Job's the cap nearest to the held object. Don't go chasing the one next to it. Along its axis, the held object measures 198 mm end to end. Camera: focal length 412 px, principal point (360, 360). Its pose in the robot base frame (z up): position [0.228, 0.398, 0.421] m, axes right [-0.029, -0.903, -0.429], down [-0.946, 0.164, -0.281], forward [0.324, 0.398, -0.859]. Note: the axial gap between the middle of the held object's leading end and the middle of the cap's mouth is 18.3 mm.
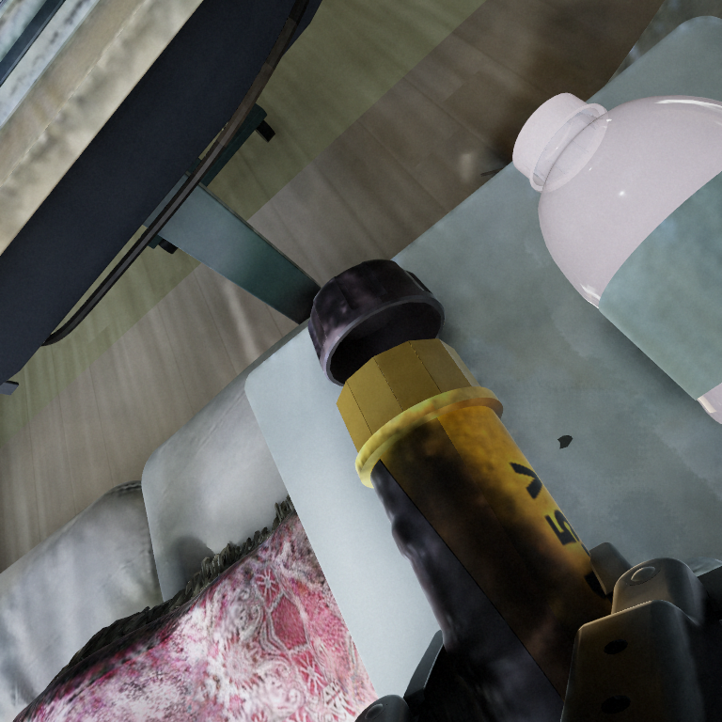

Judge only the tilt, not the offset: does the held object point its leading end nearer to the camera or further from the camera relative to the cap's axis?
Further
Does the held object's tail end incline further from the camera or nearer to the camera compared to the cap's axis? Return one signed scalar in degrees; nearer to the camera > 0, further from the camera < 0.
4
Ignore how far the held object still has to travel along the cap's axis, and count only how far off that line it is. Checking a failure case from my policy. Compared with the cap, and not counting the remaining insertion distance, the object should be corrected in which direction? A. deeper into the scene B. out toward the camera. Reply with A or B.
A
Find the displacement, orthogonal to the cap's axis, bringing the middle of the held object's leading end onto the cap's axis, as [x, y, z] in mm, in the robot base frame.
[1.0, -2.5, -6.2]
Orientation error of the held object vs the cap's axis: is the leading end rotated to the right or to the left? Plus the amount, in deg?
1 degree right
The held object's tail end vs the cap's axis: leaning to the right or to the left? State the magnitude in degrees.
1 degree left
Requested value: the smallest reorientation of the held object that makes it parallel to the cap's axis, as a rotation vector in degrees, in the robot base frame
[2, -4, 0]
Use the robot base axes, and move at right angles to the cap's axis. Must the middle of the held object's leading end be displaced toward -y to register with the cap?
Yes
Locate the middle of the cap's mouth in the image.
(387, 347)
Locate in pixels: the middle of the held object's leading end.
(397, 384)
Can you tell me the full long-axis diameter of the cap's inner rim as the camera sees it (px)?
123
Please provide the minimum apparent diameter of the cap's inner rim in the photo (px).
61
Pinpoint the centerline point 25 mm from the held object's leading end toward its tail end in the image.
(431, 444)
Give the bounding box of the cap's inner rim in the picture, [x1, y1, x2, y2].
[330, 302, 440, 385]
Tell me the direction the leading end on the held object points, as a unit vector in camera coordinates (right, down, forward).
[-0.39, -0.73, 0.56]
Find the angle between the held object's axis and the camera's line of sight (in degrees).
61
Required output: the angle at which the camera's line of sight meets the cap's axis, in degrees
60
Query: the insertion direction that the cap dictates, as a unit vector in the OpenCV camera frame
[-0.42, -0.76, 0.50]
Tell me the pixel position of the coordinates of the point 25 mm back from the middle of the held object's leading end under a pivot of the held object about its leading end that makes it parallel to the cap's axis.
(433, 445)
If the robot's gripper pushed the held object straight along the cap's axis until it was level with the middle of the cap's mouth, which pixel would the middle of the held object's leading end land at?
(374, 345)
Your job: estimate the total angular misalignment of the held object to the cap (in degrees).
4
